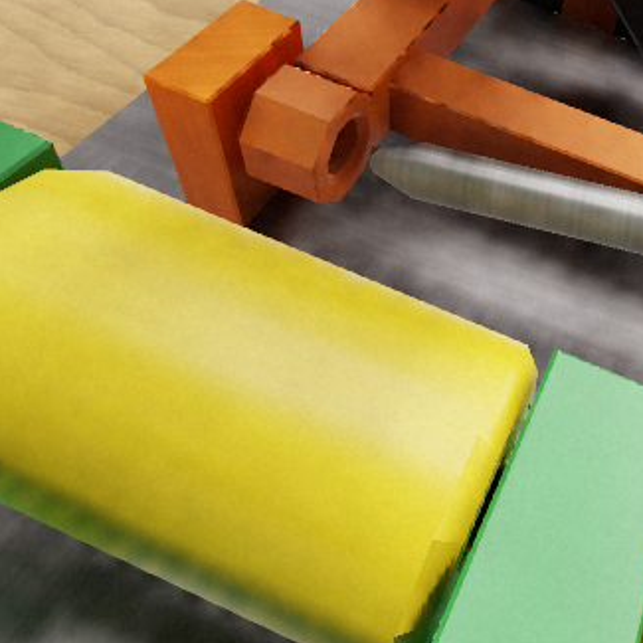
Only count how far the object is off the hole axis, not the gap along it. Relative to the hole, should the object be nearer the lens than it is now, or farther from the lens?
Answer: Farther

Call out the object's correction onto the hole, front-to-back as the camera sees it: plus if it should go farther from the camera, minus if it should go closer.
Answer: +4.4 mm

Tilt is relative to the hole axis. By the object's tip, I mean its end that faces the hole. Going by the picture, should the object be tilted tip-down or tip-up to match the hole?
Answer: tip-up

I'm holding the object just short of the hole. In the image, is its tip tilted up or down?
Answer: Down
